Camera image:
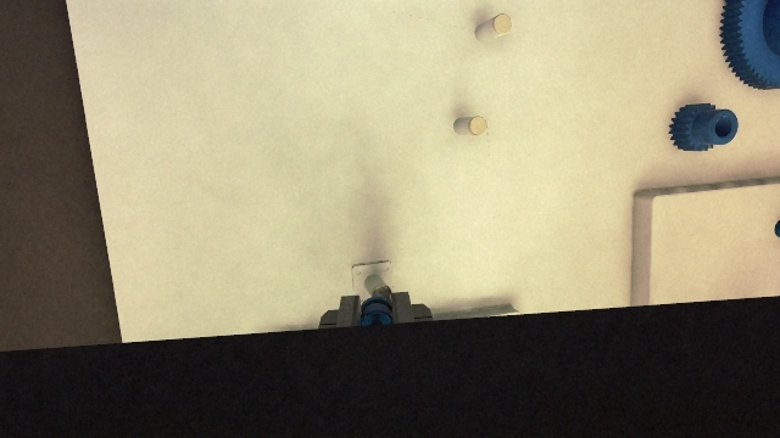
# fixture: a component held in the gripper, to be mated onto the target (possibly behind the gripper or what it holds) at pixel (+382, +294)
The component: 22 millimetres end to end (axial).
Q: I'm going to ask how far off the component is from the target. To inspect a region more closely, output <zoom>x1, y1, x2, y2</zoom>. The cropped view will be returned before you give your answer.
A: <zoom>340, 250, 470, 380</zoom>
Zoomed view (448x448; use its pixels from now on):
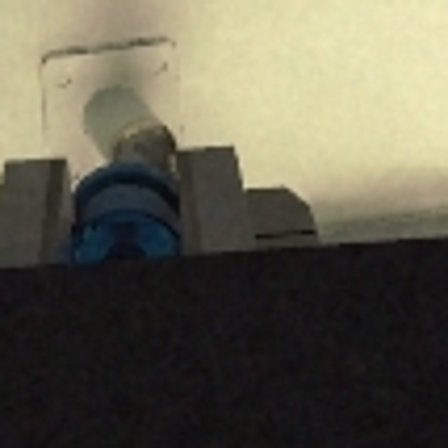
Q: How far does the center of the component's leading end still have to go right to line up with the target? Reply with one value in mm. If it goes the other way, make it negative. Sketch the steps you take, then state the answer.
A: Leading end at [127, 216], target at [144, 156]
Gap along the axis ≈ 3.1 mm
Pushed straight on, it lands at [121, 207]
Its miss has a component of 23.0 px left
Scale that way ≈ 8.43 px/mm
Offset = 23.0 / 8.43 = 2.7 mm
Answer: 2.7
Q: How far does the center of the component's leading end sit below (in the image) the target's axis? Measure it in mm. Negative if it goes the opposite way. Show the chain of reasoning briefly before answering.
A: Leading end at [127, 216], target at [144, 156]
Gap along the axis ≈ 3.1 mm
Pushed straight on, it lands at [121, 207]
Its miss has a component of 49.9 px down in the image
Scale that way ≈ 8.25 px/mm
Offset = 49.9 / 8.25 = 6.0 mm
Answer: 6.0
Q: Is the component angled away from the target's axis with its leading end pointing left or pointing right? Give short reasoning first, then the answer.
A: Leading end at [127, 216]
10 mm back along its center line: [126, 251]
If it were straight, that would be at [147, 248]
The difference has a component of 20.2 px left
At about 9.0 px/mm, that's 20.2 / 9.0 = 2.2 mm
Its back end leans asin(2.2 / 10) = 13° that way, so its leading end points right
Answer: Right
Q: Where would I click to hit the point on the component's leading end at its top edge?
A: [127, 158]
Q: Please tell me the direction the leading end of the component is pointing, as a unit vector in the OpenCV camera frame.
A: [-0.02, -0.19, 0.98]
